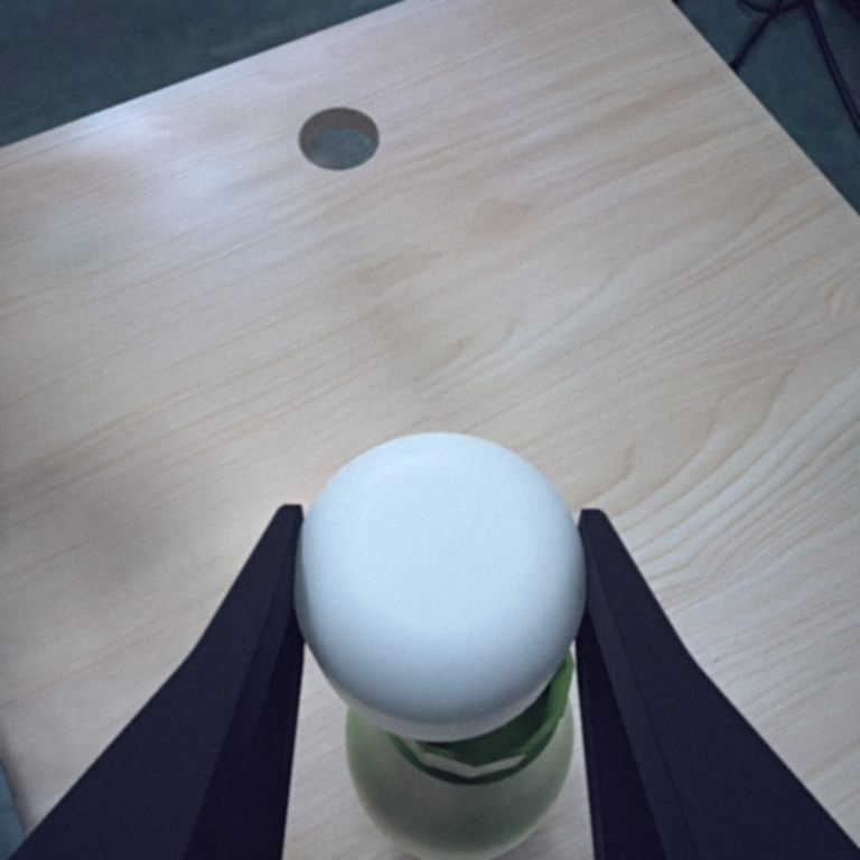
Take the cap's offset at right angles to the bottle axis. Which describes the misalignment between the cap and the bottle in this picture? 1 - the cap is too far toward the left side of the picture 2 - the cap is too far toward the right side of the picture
1

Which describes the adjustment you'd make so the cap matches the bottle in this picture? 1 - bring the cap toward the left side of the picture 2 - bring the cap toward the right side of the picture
2

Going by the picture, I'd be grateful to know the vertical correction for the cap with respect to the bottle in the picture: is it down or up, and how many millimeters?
Down, 4 mm

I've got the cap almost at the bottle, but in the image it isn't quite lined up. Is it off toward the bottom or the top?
top

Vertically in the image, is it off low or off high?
High
